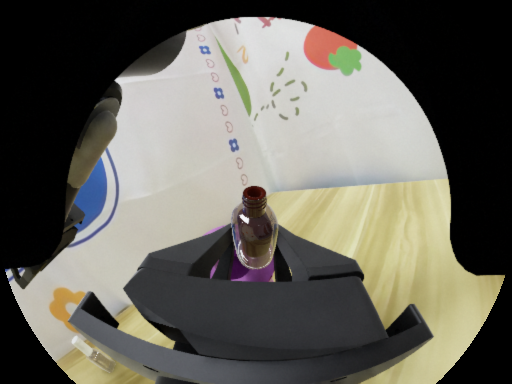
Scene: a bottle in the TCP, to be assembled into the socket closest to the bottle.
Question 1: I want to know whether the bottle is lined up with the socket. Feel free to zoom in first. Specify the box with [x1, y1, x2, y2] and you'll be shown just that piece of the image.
[190, 190, 340, 340]
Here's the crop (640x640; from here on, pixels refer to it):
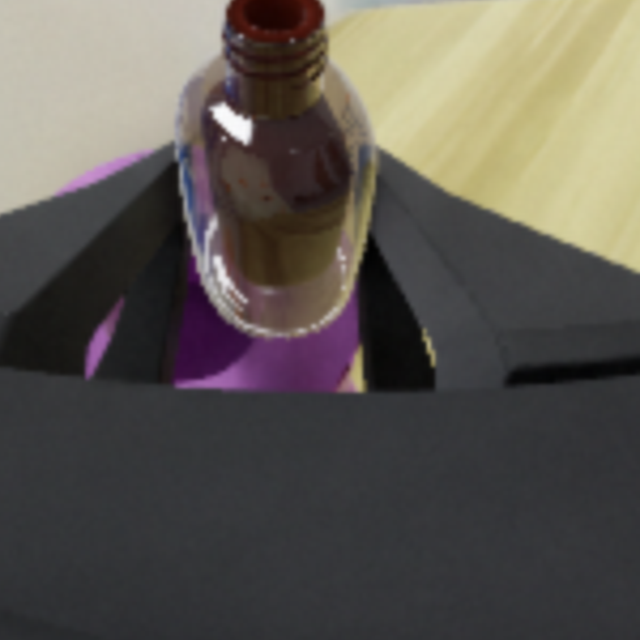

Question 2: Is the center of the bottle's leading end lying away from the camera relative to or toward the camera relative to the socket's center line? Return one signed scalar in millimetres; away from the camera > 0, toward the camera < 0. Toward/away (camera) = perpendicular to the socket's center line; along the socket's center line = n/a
-2.7

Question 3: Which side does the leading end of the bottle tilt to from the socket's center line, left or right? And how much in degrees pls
Left, 1°

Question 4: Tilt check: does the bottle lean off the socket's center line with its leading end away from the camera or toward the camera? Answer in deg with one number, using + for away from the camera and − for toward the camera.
-5

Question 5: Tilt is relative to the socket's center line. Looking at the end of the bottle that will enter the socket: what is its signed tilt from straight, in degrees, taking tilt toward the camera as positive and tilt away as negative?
5°
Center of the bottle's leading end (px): (273, 260)
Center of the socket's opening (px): (177, 291)
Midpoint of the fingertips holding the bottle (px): (275, 175)
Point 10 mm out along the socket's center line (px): (171, 265)
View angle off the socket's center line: 27°
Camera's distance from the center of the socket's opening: 14.4 cm
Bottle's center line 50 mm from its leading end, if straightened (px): (274, 50)
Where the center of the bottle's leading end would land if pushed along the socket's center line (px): (273, 295)
